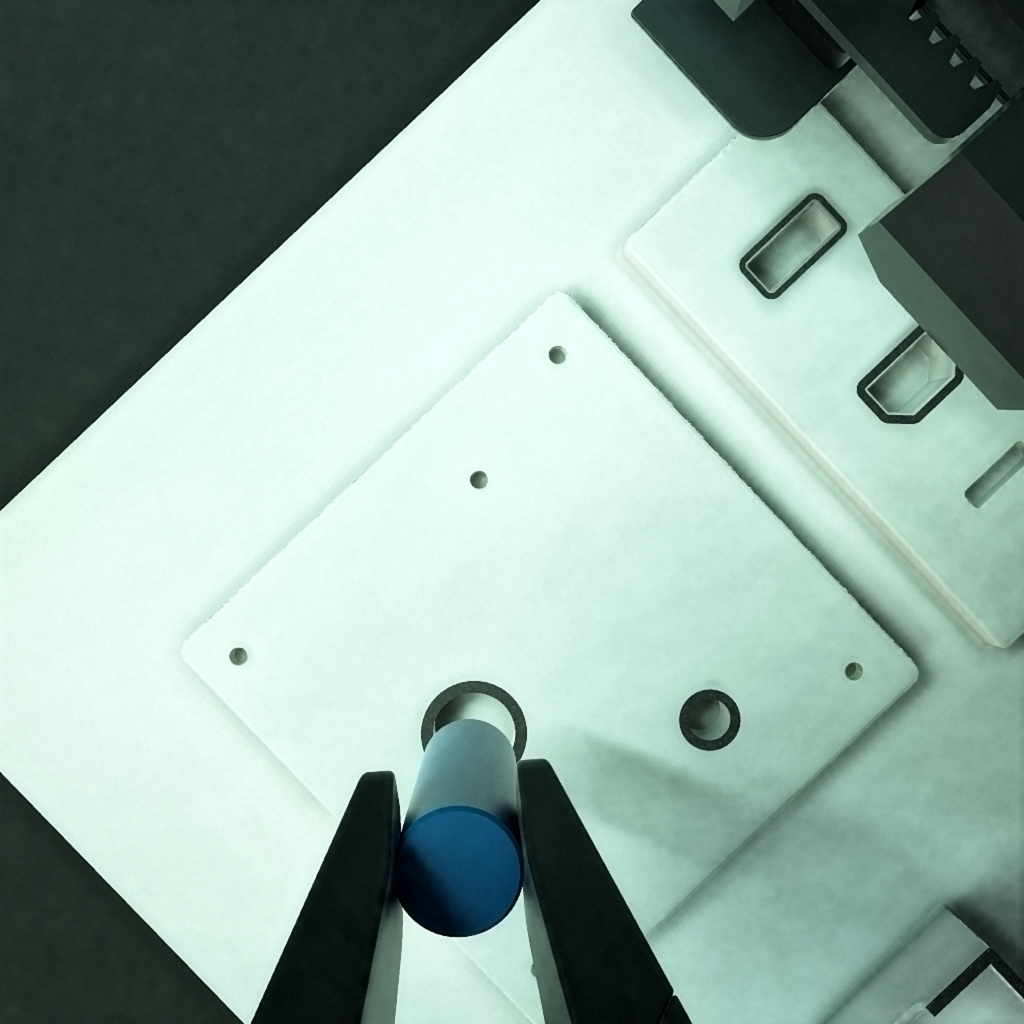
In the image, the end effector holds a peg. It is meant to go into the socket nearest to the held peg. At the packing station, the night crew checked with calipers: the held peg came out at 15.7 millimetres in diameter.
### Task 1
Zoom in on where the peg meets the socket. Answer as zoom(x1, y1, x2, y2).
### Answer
zoom(280, 630, 640, 990)
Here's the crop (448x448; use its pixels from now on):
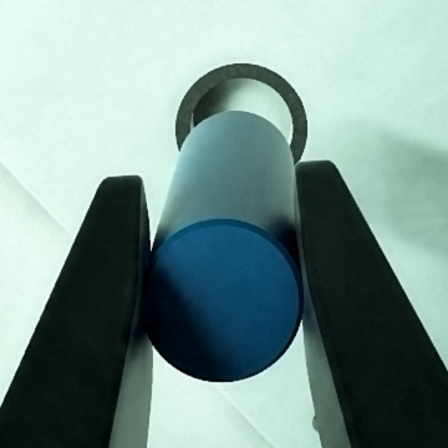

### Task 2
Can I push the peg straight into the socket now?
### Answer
Not yet. Shift the peg 4 mm toward the bottom of the picture. Then push it straight in.

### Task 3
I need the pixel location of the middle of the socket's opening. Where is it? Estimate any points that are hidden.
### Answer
(241, 129)

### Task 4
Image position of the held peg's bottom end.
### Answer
(235, 168)

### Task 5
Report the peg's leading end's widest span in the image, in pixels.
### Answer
117

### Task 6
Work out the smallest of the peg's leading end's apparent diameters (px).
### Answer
115

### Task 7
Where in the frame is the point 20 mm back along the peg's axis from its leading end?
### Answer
(231, 212)

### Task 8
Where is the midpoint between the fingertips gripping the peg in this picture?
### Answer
(209, 194)

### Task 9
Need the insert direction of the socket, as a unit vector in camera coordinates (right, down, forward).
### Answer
[-0.02, -0.02, 1.00]

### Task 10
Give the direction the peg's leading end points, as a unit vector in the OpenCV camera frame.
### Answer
[-0.02, -0.01, 1.00]

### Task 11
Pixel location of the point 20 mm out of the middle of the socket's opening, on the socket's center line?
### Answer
(238, 161)

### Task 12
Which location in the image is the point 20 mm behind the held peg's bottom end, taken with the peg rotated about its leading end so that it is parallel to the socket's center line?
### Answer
(231, 213)

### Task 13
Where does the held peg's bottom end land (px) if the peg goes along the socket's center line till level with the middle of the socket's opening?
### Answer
(242, 104)
